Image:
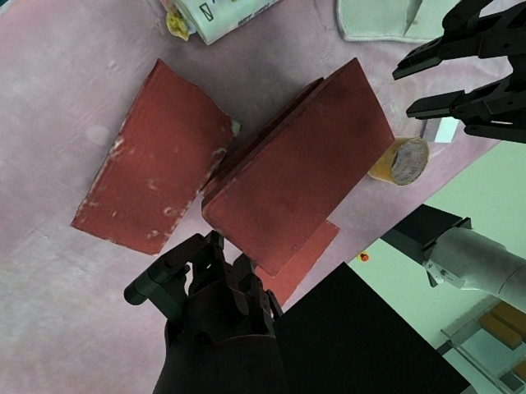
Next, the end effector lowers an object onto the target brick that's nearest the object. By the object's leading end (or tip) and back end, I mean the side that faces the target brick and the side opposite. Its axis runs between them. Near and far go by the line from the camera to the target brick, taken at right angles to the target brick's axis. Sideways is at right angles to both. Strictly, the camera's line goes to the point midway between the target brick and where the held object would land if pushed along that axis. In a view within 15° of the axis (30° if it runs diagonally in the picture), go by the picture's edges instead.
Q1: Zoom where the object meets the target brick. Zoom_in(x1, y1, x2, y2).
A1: zoom_in(100, 10, 420, 330)
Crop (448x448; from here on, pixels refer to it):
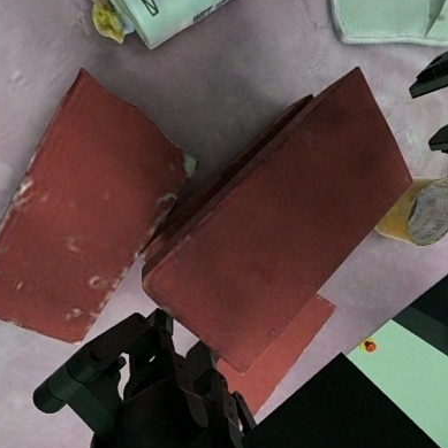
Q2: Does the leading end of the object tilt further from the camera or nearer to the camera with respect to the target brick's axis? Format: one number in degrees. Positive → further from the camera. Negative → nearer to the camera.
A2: -1
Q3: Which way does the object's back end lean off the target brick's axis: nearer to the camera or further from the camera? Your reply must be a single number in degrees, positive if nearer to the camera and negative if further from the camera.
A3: -1
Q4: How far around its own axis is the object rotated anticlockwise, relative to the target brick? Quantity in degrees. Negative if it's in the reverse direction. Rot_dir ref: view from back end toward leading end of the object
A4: 1
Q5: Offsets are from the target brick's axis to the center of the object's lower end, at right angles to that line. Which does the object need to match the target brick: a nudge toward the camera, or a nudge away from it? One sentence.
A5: It needs a nudge toward the camera.
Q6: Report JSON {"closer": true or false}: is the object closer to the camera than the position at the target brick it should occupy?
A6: {"closer": false}
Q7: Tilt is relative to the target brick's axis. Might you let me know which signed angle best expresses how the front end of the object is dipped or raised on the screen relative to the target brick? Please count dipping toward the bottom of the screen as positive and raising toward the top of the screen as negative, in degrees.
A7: +11°
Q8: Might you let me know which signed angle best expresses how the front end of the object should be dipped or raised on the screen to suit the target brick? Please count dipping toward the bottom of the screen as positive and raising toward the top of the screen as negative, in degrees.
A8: -11°
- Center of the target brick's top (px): (255, 217)
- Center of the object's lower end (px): (269, 222)
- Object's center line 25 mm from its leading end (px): (283, 223)
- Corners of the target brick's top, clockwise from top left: (132, 252), (313, 89), (361, 187), (208, 319)
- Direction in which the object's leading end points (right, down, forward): [-0.34, -0.17, 0.93]
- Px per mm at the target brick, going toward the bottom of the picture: 0.9
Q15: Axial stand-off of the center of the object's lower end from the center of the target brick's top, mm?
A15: Can't tell exactly at this size: probably 14 to 42 mm. A closer look would settle it.
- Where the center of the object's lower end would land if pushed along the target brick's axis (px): (260, 218)
